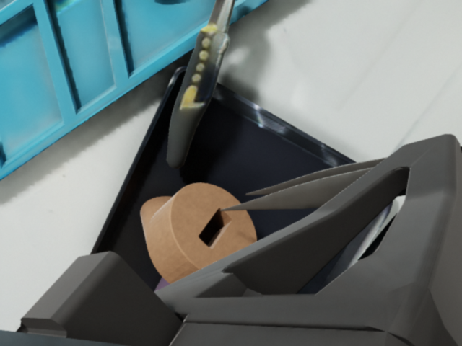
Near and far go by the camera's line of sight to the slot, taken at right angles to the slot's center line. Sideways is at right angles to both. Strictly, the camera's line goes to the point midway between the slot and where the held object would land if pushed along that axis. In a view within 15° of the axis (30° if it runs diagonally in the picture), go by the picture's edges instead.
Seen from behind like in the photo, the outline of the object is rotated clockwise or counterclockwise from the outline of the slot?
clockwise

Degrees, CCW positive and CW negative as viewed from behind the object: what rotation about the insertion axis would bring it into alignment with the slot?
15°

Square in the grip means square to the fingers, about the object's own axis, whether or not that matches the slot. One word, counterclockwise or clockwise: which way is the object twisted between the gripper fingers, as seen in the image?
clockwise

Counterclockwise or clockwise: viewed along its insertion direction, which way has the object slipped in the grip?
It has slipped clockwise in the grip.

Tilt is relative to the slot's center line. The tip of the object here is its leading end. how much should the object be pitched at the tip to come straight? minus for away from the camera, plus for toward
+15°

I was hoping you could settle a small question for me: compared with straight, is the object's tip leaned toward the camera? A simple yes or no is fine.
No

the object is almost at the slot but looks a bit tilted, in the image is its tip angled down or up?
its tip is angled up.

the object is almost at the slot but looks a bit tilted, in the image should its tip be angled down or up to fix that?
its tip should be angled down.

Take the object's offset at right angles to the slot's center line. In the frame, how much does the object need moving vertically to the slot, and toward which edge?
3.5 mm, toward the bottom edge

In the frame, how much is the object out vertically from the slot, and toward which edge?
3.5 mm, toward the top edge

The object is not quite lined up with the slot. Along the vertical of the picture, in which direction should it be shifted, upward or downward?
Downward

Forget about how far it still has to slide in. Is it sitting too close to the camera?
No

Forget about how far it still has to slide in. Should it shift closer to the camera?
Yes

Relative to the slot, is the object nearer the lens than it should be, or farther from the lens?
Farther
